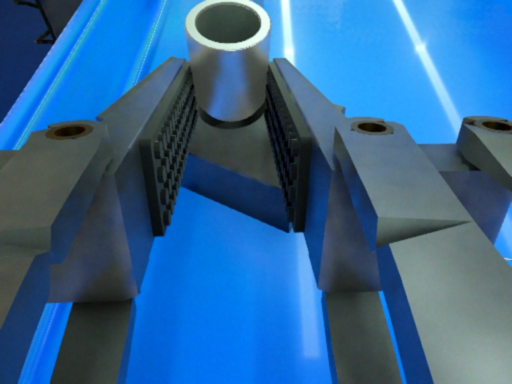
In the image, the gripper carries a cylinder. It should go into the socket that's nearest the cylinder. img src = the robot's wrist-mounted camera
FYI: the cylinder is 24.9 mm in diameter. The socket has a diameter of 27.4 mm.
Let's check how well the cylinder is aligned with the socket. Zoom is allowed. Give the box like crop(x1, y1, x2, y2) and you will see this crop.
crop(100, 0, 410, 310)
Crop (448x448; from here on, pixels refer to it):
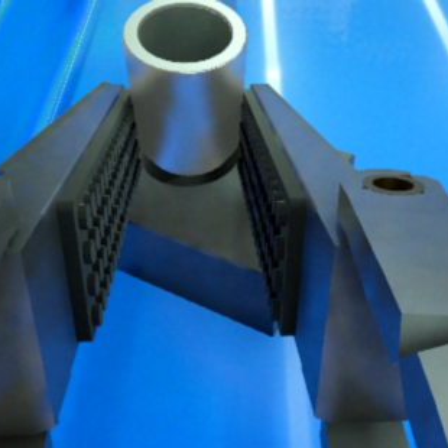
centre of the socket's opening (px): (190, 153)
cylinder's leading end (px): (189, 144)
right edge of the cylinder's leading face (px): (231, 141)
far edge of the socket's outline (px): (187, 124)
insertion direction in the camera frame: [0.04, 0.63, 0.77]
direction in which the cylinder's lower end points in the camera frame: [-0.03, 0.51, 0.86]
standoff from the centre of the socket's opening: 11.8 mm
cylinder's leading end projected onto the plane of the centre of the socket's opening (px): (193, 180)
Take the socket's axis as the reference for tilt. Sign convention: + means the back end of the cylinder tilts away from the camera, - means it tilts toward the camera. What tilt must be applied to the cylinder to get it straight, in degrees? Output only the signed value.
+9
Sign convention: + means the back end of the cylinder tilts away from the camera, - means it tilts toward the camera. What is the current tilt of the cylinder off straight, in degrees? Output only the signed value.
-9
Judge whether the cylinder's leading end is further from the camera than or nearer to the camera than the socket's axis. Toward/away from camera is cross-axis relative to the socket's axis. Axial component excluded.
nearer
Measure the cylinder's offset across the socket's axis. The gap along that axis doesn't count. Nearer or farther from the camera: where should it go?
farther
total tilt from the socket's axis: 9°
